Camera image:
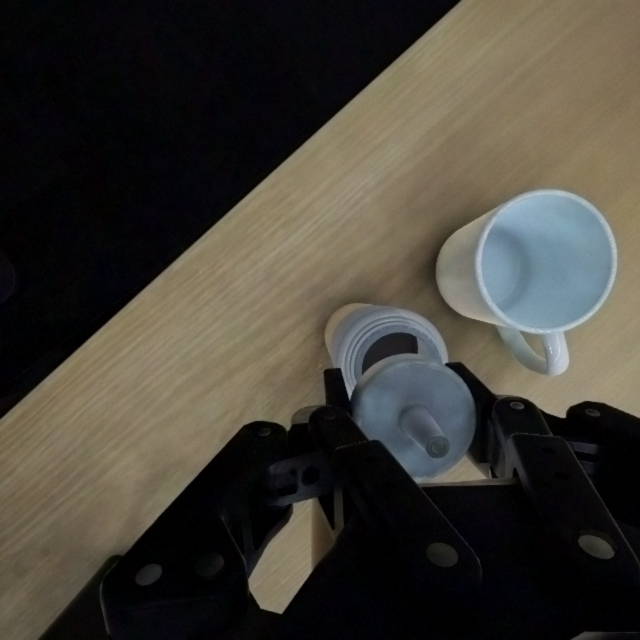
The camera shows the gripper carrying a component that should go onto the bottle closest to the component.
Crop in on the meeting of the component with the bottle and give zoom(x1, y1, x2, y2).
zoom(250, 240, 510, 500)
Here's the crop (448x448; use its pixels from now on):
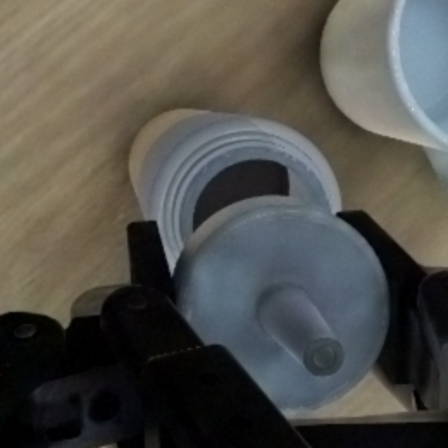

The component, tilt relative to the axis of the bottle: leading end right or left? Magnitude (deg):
0 deg

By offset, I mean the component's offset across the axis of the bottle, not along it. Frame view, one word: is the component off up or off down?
down

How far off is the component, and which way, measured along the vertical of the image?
10 mm toward the bottom
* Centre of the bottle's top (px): (257, 224)
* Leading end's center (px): (271, 295)
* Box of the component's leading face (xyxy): [170, 195, 371, 394]
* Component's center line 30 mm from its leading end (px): (317, 348)
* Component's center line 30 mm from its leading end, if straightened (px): (316, 348)
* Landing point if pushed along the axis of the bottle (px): (246, 266)
